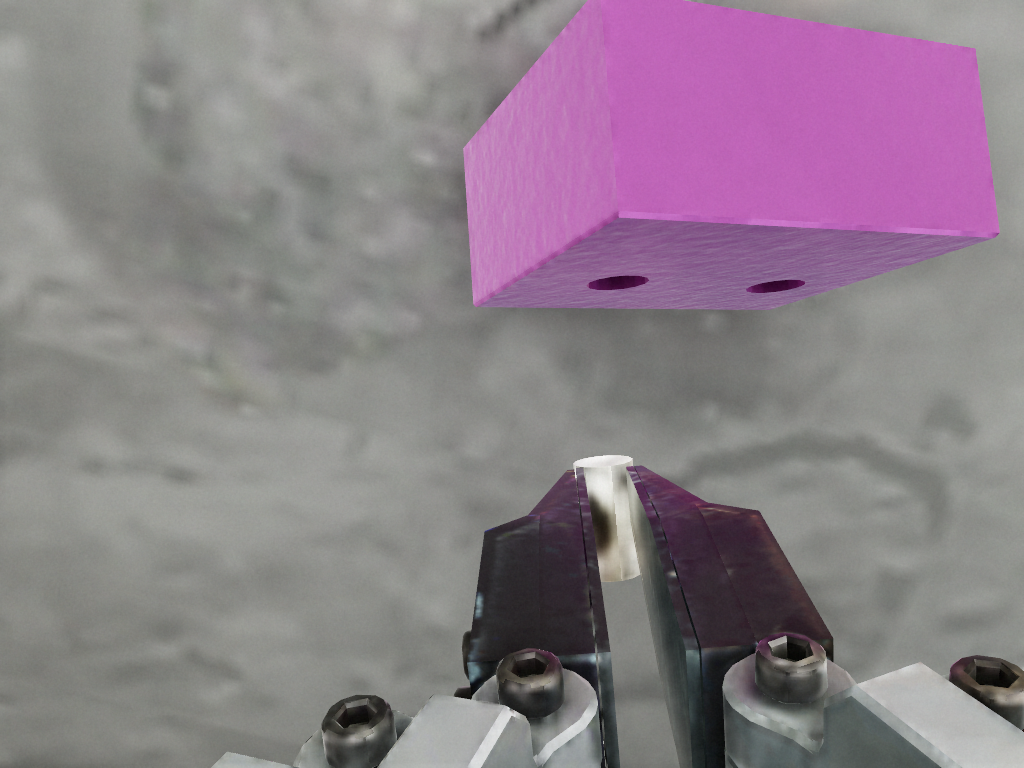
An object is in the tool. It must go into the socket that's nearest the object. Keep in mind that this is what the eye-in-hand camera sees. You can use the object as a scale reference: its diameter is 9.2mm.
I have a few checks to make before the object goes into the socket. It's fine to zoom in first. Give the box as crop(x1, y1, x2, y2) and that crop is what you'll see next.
crop(360, 260, 800, 700)
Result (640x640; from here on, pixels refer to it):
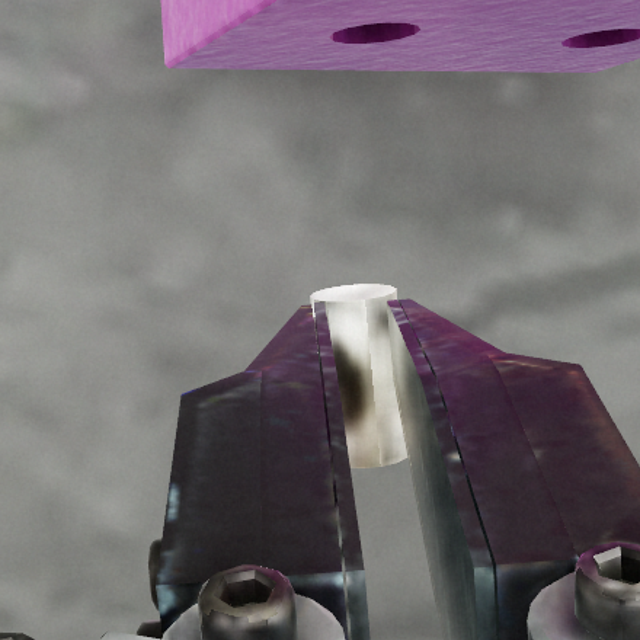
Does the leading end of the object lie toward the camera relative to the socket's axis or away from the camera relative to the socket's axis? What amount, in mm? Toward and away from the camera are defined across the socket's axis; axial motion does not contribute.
7 mm toward
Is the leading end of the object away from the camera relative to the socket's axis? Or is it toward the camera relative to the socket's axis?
toward
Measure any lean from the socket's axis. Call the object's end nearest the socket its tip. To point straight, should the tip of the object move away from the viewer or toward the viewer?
away
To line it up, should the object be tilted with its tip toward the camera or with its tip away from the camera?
Tilt it 11° with its tip away from the camera.
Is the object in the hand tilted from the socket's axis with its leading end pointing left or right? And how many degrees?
1° left
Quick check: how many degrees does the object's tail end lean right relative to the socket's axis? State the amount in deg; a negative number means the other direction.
+1
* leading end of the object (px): [353, 292]
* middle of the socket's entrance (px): [374, 33]
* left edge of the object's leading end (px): [310, 296]
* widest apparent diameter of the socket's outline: 91 px
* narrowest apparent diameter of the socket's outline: 19 px
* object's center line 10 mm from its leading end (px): [361, 384]
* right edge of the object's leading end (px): [396, 289]
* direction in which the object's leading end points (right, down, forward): [-0.10, -0.99, -0.09]
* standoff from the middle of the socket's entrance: 29 mm
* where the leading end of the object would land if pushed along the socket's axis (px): [331, 24]
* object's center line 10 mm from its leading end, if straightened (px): [360, 387]
